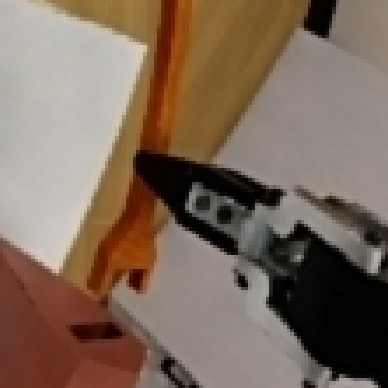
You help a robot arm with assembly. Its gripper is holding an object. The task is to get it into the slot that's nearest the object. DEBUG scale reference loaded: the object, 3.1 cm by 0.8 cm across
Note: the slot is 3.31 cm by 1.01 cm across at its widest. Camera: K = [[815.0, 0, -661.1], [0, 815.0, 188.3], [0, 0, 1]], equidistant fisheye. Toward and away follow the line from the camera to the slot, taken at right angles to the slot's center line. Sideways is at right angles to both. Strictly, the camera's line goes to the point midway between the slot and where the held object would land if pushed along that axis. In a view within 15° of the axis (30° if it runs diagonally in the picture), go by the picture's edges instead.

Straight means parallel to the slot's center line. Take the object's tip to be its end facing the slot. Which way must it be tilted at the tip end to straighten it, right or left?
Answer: left
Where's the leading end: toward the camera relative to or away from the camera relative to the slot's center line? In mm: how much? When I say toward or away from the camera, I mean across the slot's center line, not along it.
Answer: Can't tell exactly from this view: somewhere between 13.0 mm toward and 3.0 mm away. A closer look or another angle would help.
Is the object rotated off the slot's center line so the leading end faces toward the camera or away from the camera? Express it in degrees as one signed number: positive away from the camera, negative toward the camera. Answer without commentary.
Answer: -3
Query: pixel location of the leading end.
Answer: [116, 290]
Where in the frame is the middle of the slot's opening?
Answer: [96, 331]
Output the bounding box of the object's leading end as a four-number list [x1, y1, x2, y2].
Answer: [85, 285, 145, 296]
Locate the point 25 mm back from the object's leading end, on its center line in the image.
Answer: [135, 225]
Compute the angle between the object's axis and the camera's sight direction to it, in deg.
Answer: 74
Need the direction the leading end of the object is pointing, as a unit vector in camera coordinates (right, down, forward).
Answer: [-0.01, 0.95, 0.32]
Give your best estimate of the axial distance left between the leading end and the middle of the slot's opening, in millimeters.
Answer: 17.9
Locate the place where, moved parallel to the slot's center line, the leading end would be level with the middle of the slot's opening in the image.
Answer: [96, 331]
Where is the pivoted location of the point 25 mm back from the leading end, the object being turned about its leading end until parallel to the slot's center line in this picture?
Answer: [143, 230]
